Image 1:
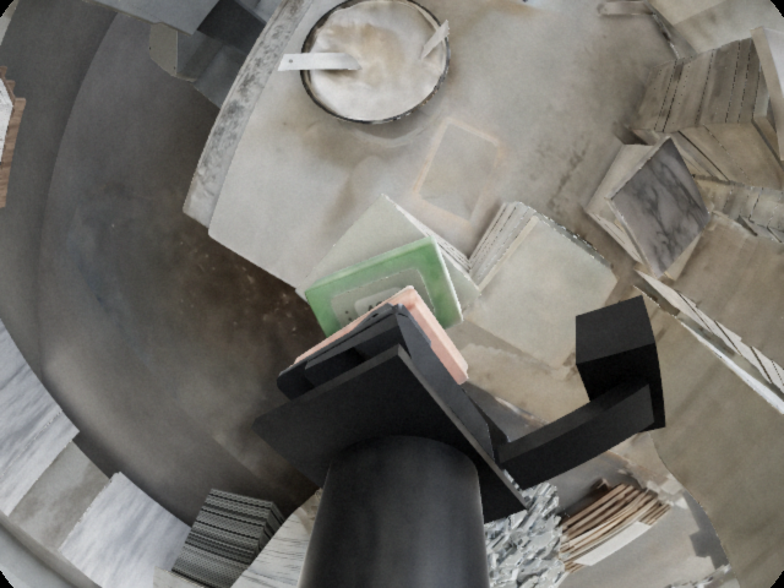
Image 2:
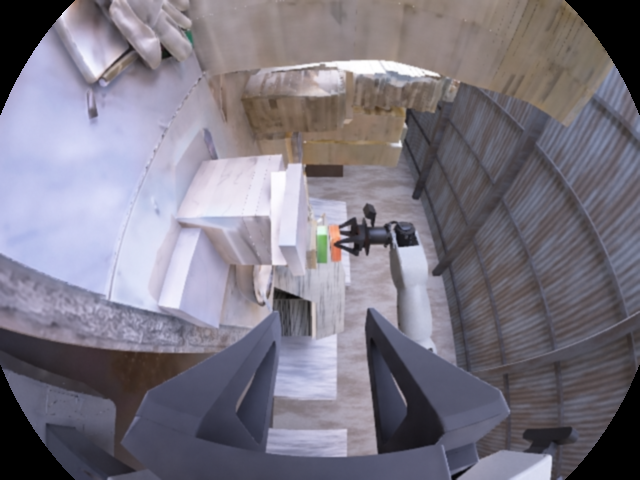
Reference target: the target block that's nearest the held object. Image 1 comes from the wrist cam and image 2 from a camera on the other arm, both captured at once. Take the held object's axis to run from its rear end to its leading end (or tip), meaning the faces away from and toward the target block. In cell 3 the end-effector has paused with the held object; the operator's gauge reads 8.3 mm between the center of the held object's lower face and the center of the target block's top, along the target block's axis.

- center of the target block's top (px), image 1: [382, 308]
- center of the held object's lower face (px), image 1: [377, 357]
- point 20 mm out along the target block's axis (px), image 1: [377, 320]
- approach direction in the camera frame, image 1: [0.10, -0.34, 0.94]
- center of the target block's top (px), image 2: [327, 244]
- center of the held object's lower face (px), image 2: [329, 244]
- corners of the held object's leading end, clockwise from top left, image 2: [328, 225], [329, 238], [331, 262], [330, 248]
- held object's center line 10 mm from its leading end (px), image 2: [333, 243]
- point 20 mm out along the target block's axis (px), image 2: [334, 244]
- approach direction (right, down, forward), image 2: [-1.00, 0.00, 0.03]
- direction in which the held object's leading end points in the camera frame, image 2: [-0.99, 0.10, 0.03]
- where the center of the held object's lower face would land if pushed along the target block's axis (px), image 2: [327, 244]
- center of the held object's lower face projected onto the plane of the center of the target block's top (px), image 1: [378, 351]
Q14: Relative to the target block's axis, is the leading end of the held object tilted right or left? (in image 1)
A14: left
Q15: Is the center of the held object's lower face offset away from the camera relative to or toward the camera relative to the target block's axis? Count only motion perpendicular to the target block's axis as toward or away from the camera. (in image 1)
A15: away
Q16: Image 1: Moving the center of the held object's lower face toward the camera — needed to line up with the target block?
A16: yes
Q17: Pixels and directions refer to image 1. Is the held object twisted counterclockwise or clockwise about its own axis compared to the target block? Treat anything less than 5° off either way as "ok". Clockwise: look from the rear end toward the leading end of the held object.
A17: counterclockwise
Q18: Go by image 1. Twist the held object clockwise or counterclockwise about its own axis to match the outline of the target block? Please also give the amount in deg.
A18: 13° clockwise
